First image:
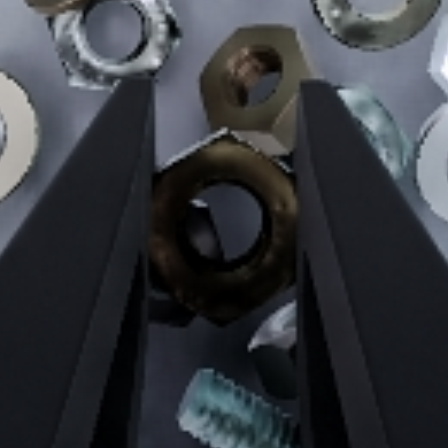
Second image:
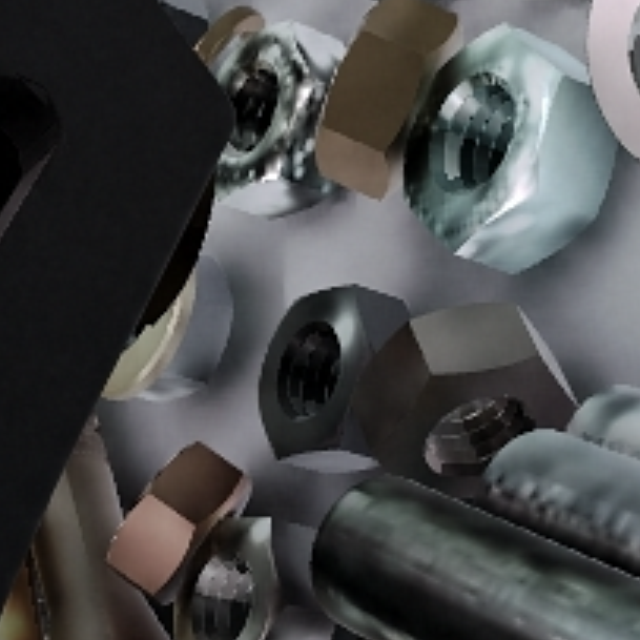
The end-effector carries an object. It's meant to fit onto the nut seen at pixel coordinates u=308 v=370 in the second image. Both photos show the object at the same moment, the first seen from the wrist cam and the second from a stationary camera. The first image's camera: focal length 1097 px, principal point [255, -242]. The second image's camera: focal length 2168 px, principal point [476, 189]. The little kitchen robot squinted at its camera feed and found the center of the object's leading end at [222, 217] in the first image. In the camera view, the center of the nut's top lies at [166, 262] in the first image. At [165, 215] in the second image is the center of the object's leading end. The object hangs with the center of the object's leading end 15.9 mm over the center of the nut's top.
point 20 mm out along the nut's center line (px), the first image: [185, 298]
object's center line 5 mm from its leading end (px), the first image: [223, 225]
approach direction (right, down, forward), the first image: [-0.17, 0.27, 0.95]
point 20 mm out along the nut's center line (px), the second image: [79, 304]
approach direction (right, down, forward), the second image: [0.73, 0.28, 0.62]
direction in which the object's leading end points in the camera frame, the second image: [0.81, 0.22, 0.54]
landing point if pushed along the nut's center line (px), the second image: [341, 273]
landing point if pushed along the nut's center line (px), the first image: [203, 199]
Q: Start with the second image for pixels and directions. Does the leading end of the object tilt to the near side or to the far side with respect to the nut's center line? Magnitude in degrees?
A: 5.7° to the near side
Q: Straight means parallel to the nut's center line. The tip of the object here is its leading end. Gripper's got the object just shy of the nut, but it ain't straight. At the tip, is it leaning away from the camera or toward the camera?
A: Toward
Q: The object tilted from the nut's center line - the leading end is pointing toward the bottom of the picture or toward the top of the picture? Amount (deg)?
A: 4.1° up
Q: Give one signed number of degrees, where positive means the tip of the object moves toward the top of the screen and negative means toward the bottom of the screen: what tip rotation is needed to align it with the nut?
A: -4.1
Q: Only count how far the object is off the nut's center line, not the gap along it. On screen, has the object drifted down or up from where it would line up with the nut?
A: Up
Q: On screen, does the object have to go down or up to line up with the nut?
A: Down
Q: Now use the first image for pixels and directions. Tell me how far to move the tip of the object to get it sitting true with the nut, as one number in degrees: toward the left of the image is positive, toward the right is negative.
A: 7.0°
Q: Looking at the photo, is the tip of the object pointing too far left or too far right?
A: It's pointing too far right.
